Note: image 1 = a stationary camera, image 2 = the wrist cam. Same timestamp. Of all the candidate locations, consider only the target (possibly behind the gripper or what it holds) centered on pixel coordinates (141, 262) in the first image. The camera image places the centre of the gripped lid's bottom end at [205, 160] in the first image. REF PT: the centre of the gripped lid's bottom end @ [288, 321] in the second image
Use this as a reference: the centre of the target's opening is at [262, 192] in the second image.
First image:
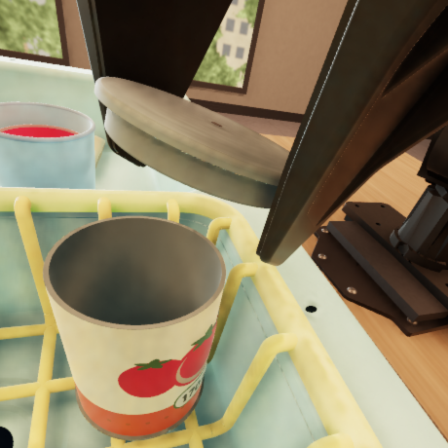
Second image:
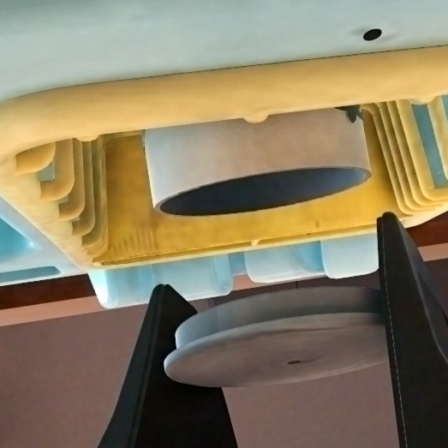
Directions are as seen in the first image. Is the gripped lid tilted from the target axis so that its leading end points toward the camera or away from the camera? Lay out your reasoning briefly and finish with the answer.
If it were straight, the gripped lid would be seen about 70° from end-on
It's seen about 77° from end-on
Its tail end leans 77 - 70 = 7° away from the camera, so its leading end points toward the camera
Answer: toward

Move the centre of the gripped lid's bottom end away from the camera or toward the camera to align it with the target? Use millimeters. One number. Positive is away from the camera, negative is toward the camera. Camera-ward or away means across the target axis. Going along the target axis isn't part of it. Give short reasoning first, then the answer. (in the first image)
The first image: leading end at [205, 160], target at [141, 262]
The second image: leading end at [288, 321], target at [262, 192]
Let g be the gap along the axis, d the offset away from the first image's camera, and s the offset to the right in the first image
s ≈ 13.0 mm
In the first image it looks 22.3 mm out along the axis: 0.77 g + 0.63 d - 0.07 s = 22.3
In the second image it looks 0.9 mm across the axis (right is positive): -0.94 d + 0.34 s = 0.9
Solving: g = 27.1 mm, d = 3.7 mm
Answer: -3.7

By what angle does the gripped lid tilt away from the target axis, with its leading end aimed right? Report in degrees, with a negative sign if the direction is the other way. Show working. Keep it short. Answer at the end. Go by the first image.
Leading end at [205, 160]
10 mm back along its center line: [222, 111]
If it were straight, that would be at [212, 109]
The difference has a component of 10.6 px right
At about 5.07 px/mm, that's 10.6 / 5.07 = 2.1 mm
Its tail end leans asin(2.1 / 10) = 12° that way, so its leading end points left
Answer: -12

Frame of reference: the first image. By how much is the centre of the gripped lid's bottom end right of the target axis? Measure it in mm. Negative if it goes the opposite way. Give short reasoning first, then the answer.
Leading end at [205, 160], target at [141, 262]
Gap along the axis ≈ 26.8 mm
Pushed straight in, it lands at [191, 257]
Its miss has a component of 50.0 px right
Scale that way ≈ 3.83 px/mm
Offset = 50.0 / 3.83 = 13.1 mm
Answer: 13.1

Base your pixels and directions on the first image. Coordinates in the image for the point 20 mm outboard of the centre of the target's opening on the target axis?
[141, 190]

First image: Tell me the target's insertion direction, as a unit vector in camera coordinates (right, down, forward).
[-0.18, 0.73, 0.66]

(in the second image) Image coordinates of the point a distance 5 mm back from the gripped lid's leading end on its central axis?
[292, 348]

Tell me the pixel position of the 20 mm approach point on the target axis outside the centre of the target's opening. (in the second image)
[278, 289]

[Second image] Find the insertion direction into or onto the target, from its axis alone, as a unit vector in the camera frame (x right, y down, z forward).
[-0.16, -0.98, 0.10]

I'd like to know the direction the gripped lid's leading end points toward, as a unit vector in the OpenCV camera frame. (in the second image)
[-0.13, -0.94, 0.33]

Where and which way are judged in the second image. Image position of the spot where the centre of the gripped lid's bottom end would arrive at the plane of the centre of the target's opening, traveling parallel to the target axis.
[265, 178]
